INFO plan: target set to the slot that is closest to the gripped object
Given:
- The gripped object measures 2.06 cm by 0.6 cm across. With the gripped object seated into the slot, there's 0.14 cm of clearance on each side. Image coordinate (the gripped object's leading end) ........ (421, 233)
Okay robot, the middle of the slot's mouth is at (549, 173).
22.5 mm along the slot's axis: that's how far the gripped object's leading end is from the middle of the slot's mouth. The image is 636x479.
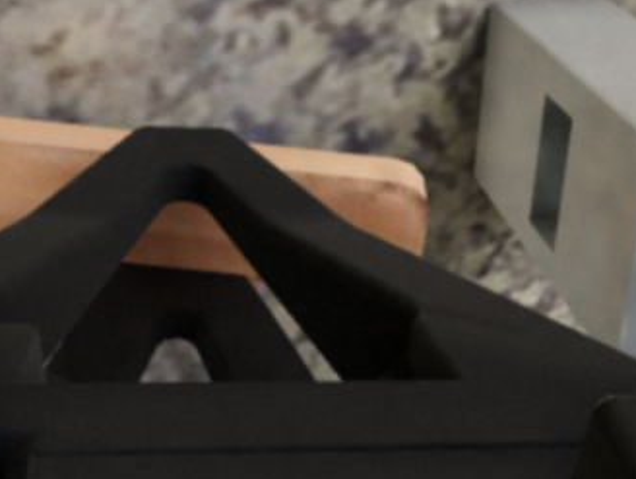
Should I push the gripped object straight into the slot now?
Not yet. Swing the gripped object's back end 12° toward the bottom of the picture and 8° toward the viewer, pivoting on its leading end. Roll it 3° anticlockwise, as seen from its back end. Shift the gripped object 6.9 mm toward the top of the picture and 2.8 mm away from the viewer. Then push it straight in.
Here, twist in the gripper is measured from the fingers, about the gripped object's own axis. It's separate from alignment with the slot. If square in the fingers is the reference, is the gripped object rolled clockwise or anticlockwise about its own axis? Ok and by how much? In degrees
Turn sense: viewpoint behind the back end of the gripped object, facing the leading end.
1° clockwise
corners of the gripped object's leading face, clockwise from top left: (428, 172), (432, 196), (414, 293), (410, 267)
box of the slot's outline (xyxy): [529, 93, 572, 253]
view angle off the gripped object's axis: 81°
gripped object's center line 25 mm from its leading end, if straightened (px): (251, 251)
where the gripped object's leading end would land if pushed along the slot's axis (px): (565, 218)
